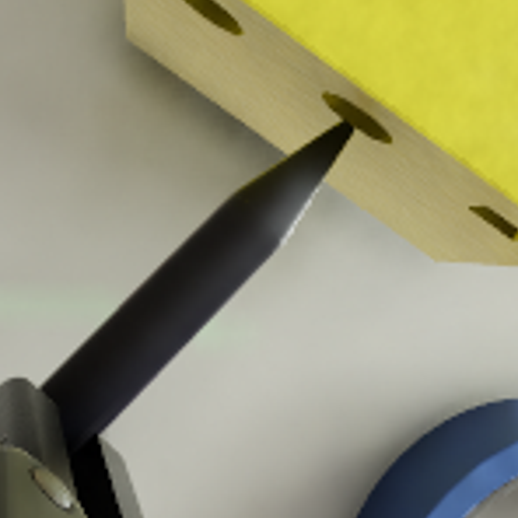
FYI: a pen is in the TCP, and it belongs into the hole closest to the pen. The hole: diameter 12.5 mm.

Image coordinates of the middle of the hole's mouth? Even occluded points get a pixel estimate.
(357, 118)

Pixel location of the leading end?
(348, 125)

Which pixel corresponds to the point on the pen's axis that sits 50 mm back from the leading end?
(91, 388)

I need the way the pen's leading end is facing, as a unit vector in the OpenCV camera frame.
[0.66, -0.70, 0.27]

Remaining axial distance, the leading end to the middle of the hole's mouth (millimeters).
2 mm

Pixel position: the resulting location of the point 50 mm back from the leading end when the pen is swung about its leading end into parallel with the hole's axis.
(141, 423)

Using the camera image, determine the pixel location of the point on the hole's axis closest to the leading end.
(348, 131)

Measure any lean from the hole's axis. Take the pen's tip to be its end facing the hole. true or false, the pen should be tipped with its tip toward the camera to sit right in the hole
true

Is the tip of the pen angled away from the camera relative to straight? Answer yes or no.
yes

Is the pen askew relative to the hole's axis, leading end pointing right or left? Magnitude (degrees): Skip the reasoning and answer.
right, 9 deg

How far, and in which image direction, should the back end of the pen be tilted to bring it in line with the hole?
9° to the right

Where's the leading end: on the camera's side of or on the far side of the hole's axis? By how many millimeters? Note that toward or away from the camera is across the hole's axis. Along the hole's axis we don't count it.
Hard to tell from this view: somewhere between 7 mm to the camera's side and 3 mm to the far side. I'd look again from closer, or from another side.
